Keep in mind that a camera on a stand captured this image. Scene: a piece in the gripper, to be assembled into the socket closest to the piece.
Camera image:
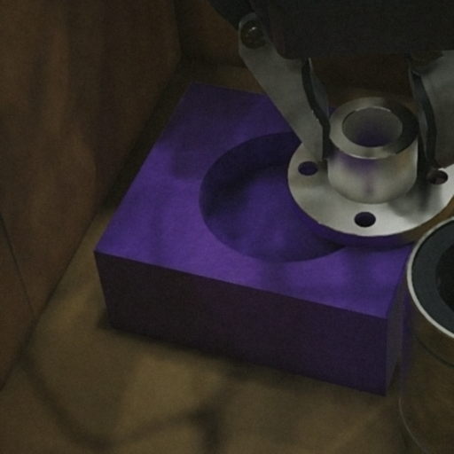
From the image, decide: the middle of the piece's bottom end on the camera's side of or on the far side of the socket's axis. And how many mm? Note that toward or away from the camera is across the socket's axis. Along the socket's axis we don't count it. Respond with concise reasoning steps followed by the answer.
Lower end at (372,186), socket at (289,193)
Gap along the axis ≈ 1.2 mm
Pushed straight in, it lands at (372,188)
Its miss has a component of 2.7 px away from the camera
Scale that way ≈ 2.18 px/mm
Offset = 2.7 / 2.18 = 1.2 mm
Answer: far side, 1.2 mm
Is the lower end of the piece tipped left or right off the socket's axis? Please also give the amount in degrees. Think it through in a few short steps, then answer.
Lower end at (372,186)
20 mm back along its center line: (372,141)
If it were straight, that would be at (372,141)
The difference has a component of 0.6 px left
At about 3.21 px/mm, that's 0.6 / 3.21 = 0.2 mm
Its upper end leans asin(0.2 / 20) = 1° that way, so its lower end points right
Answer: right, 1°
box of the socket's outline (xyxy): [199, 131, 380, 262]
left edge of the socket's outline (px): (198,195)
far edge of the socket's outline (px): (289,131)
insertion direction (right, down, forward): [0.08, 0.68, 0.73]
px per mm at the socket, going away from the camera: 2.2
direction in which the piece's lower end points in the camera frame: [0.09, 0.68, 0.73]
